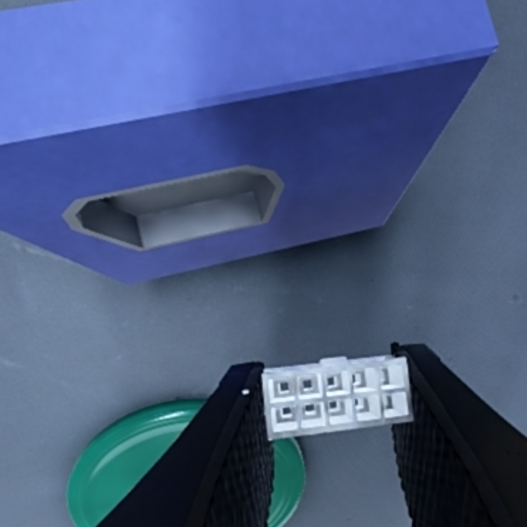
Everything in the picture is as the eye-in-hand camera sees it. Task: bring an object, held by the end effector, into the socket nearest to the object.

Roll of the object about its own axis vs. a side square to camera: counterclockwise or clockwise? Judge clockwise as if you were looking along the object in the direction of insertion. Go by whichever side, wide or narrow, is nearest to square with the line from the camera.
Clockwise

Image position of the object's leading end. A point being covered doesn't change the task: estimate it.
(328, 359)

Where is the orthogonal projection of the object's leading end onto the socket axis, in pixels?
(230, 386)

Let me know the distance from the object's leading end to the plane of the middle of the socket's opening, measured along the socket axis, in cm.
3.2 cm

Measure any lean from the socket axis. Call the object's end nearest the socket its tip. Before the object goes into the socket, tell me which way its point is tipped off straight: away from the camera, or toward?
Away

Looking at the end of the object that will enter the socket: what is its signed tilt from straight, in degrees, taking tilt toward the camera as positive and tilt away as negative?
-1.6°

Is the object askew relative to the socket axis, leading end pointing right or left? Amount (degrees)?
Right, 9.1°

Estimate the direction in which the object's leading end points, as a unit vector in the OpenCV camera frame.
[-0.11, -0.99, 0.11]

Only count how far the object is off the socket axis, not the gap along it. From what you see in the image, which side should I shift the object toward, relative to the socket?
The left

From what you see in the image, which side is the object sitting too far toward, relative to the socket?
The right

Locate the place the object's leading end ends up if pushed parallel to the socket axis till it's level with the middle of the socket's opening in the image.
(284, 190)

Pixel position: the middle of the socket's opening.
(188, 214)
